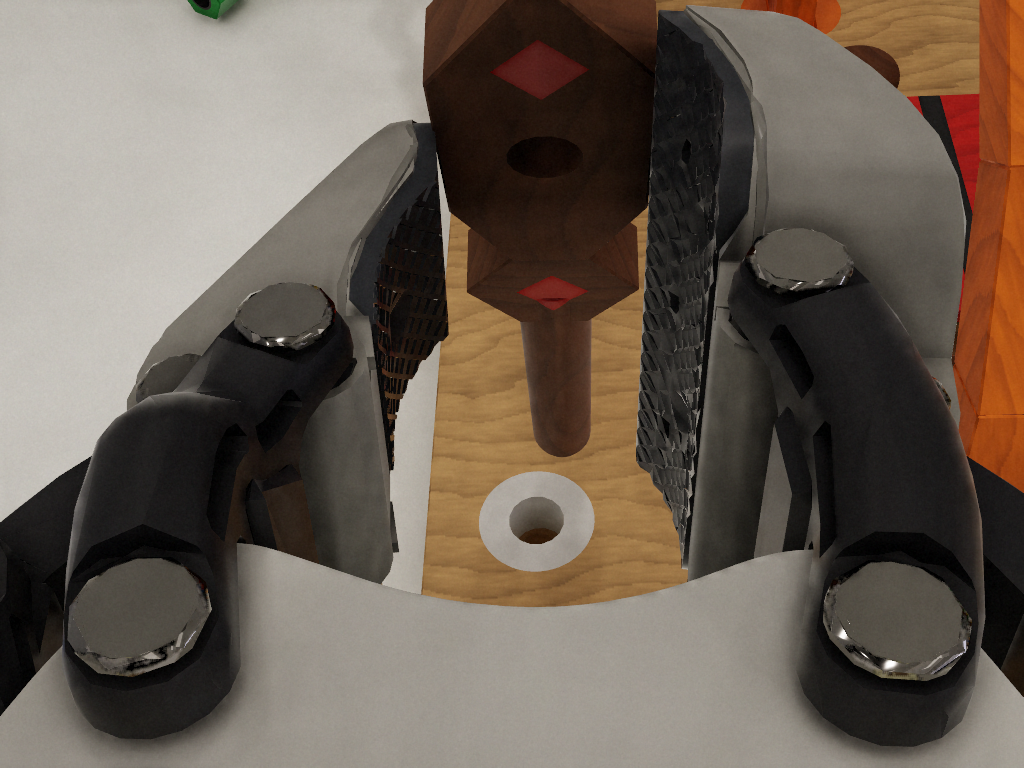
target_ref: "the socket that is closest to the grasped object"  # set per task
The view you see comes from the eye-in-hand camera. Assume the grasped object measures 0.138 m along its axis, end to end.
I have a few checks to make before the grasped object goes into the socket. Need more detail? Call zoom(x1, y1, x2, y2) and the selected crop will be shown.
zoom(400, 210, 770, 580)
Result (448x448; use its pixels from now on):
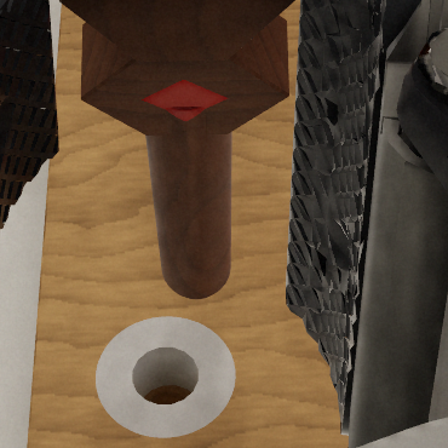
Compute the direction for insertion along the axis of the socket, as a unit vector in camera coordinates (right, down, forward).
[0.07, 0.60, 0.80]
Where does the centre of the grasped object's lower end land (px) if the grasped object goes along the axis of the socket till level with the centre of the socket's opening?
(201, 349)
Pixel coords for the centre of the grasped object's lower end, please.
(196, 274)
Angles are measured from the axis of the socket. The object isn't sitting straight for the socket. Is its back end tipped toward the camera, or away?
Toward
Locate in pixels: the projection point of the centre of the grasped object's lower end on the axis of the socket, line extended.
(157, 301)
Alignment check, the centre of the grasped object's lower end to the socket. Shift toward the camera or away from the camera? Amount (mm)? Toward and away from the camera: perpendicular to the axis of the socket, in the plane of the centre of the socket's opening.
toward, 4.6 mm
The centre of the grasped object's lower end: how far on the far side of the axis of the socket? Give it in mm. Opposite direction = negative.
4.6
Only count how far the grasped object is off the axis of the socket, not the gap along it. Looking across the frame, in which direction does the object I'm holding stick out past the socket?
To the right.
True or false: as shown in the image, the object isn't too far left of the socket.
True
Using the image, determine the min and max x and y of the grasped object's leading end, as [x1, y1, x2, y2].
[167, 246, 226, 302]
